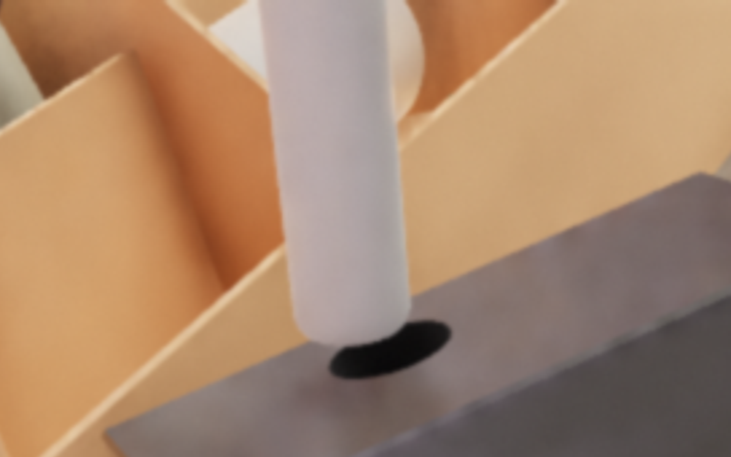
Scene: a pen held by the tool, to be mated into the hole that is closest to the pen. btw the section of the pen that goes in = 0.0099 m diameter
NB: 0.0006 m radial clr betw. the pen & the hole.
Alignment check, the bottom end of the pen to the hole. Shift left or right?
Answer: right
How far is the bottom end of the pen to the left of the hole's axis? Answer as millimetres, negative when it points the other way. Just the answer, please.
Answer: +2.3
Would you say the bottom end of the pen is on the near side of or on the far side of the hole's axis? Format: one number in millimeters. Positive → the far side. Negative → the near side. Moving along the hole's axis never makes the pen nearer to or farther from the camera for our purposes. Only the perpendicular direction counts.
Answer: -2.5
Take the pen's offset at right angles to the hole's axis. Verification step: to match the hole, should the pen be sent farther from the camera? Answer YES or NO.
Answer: YES
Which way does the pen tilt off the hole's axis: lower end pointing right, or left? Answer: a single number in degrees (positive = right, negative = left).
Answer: -11
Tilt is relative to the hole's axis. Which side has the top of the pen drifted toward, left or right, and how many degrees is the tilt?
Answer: Right, 11°
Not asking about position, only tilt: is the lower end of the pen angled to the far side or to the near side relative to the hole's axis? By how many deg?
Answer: far side, 9 deg
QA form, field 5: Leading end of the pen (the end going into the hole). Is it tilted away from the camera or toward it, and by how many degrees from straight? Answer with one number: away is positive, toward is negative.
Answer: 9°
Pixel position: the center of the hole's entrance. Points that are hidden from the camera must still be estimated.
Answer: [389, 349]
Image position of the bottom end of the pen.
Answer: [353, 324]
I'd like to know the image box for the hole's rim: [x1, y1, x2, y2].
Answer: [328, 320, 451, 379]
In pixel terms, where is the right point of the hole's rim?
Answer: [451, 329]
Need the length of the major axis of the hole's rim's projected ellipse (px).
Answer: 128 px
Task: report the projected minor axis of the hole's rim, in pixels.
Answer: 45 px
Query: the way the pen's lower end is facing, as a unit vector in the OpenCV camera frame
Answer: [0.08, 0.83, 0.56]
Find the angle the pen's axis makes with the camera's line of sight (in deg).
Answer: 63 deg
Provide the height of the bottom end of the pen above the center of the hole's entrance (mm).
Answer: 4.2 mm
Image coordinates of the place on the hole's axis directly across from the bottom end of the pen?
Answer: [375, 306]
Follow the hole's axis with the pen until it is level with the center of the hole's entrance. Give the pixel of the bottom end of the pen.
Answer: [367, 367]
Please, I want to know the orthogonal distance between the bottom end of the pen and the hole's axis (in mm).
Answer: 3.4 mm
